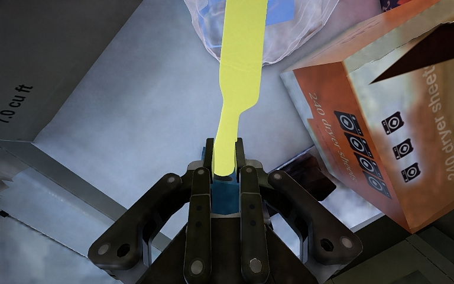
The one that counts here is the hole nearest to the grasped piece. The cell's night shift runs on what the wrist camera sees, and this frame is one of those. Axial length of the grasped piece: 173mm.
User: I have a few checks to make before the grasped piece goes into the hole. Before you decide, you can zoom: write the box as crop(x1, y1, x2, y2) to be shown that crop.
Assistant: crop(170, 120, 270, 220)
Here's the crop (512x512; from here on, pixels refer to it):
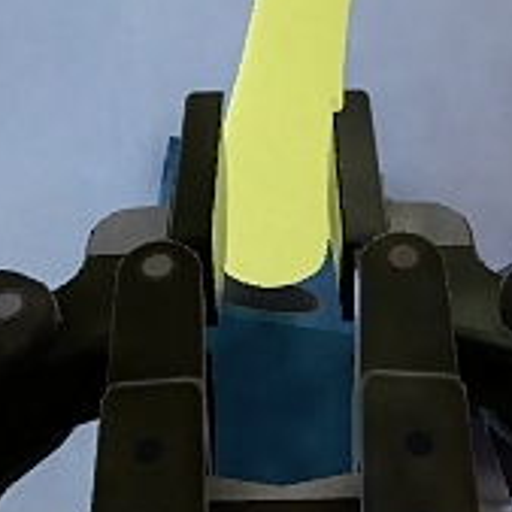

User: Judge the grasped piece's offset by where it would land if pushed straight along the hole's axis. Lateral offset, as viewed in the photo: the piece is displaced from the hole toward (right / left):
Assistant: Right

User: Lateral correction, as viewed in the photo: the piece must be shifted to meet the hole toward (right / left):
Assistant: Left

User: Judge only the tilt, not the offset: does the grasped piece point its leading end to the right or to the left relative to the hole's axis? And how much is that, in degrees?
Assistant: 2° right

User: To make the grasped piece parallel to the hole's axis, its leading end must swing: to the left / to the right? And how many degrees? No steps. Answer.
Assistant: 2° left

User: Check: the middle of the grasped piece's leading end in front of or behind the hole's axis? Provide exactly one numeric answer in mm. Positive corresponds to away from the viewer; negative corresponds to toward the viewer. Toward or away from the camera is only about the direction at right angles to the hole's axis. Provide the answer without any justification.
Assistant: 1.8

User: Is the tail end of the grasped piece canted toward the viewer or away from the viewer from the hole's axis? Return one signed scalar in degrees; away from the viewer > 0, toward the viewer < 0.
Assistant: -28

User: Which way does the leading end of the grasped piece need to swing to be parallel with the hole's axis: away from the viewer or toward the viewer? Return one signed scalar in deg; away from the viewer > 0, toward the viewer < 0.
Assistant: -28

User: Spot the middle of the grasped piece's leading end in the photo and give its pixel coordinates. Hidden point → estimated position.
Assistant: [266, 281]

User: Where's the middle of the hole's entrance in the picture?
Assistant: [254, 292]

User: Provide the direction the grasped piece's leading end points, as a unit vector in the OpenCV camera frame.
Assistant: [-0.11, 0.67, 0.74]

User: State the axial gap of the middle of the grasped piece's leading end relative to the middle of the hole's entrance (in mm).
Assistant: 2.3

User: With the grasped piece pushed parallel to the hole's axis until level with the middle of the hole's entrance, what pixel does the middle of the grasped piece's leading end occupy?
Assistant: [264, 290]

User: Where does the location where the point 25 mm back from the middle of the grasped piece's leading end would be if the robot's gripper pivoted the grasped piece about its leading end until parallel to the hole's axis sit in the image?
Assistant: [290, 179]
